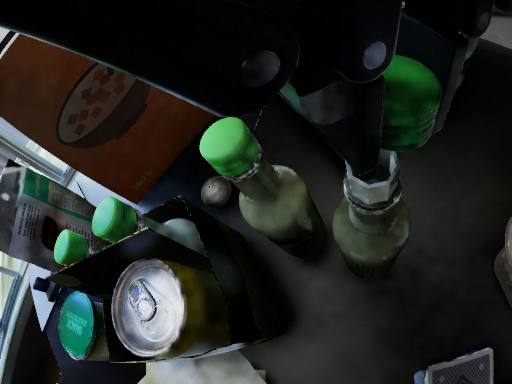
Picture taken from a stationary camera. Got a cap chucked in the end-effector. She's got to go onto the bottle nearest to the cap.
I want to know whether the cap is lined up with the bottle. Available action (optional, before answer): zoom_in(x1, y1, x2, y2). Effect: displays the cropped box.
zoom_in(290, 20, 480, 210)
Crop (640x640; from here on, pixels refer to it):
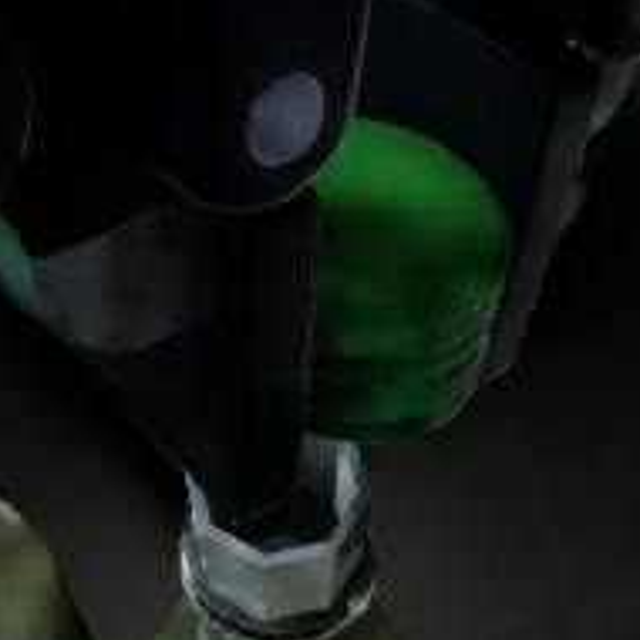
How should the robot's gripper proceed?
Swing the cap's back end 5.1° left and 2.7° to the near side, pivoting on its lower end. Move the cap 7 mm left and 5 mm to the near side. Then guide it straight on.
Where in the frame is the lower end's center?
[344, 341]
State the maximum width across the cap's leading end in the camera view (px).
269
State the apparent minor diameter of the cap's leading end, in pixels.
197
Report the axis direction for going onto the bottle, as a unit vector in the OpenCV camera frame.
[0.39, 0.43, 0.81]
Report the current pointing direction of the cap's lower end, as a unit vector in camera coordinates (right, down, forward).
[0.30, 0.46, 0.84]
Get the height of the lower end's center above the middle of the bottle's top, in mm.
17
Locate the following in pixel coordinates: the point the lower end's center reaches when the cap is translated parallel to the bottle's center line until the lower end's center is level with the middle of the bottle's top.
[338, 444]
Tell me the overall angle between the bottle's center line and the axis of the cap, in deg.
5.7
